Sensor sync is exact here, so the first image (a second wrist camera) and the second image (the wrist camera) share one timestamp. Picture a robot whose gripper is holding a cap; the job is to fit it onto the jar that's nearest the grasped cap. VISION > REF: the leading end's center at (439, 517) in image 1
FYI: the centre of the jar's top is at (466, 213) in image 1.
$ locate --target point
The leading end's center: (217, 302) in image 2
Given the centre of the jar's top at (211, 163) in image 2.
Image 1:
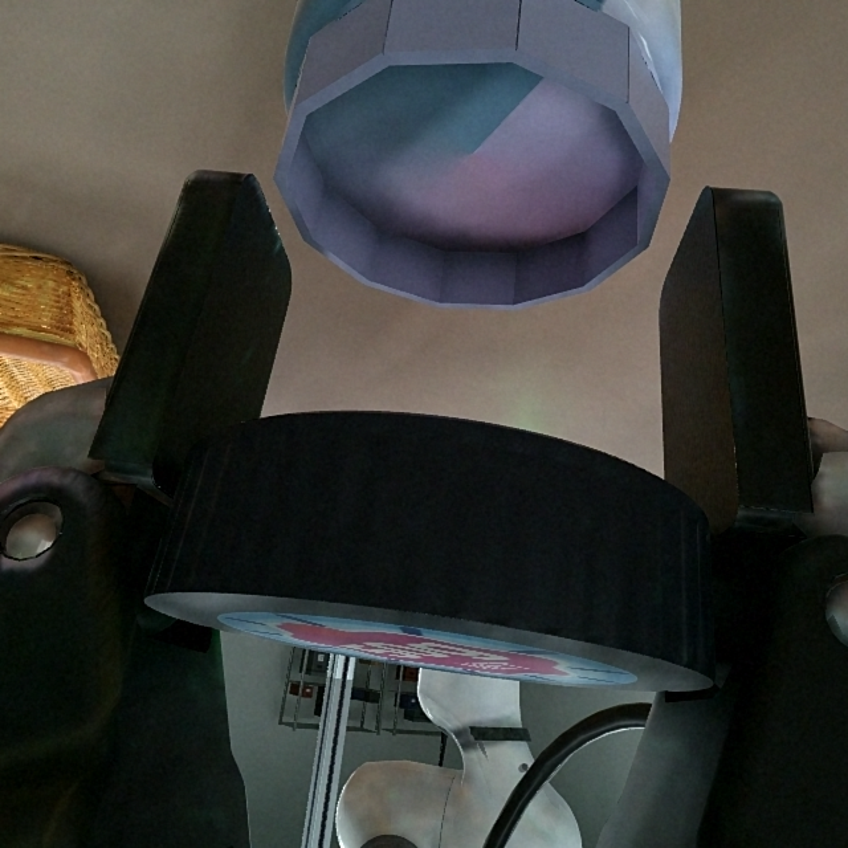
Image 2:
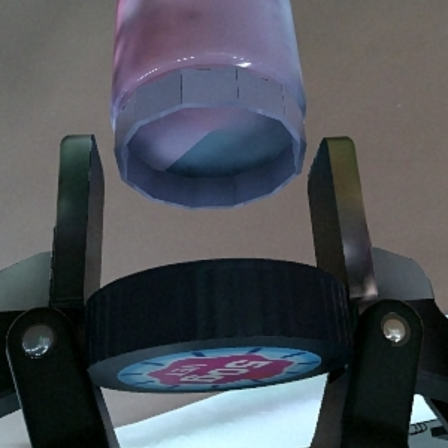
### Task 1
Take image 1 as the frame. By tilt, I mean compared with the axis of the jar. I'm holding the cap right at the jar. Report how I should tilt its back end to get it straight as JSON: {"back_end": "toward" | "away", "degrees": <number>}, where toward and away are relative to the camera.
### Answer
{"back_end": "away", "degrees": 4.3}
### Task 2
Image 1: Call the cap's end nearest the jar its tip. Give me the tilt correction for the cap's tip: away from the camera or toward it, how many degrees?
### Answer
Toward the camera, 4.3°
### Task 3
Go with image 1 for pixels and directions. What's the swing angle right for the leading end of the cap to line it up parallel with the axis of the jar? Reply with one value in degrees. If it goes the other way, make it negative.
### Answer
-1.3
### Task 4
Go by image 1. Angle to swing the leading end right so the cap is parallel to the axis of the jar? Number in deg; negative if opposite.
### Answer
-1.3
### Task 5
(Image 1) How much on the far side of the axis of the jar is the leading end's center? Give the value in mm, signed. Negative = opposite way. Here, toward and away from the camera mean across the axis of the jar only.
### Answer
2.8
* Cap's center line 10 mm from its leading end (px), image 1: (427, 614)
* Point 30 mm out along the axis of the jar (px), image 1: (440, 451)
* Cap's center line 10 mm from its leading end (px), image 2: (220, 352)
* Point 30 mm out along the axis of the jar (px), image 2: (217, 279)
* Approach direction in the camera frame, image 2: [-0.07, -0.85, 0.52]
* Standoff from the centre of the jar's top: 36.3 mm
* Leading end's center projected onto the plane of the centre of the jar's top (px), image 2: (209, 156)
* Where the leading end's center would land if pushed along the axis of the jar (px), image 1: (471, 228)
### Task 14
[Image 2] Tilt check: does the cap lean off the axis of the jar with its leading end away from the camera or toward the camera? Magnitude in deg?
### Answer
Toward, 4.5°
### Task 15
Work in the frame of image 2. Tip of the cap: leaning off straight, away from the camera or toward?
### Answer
Toward
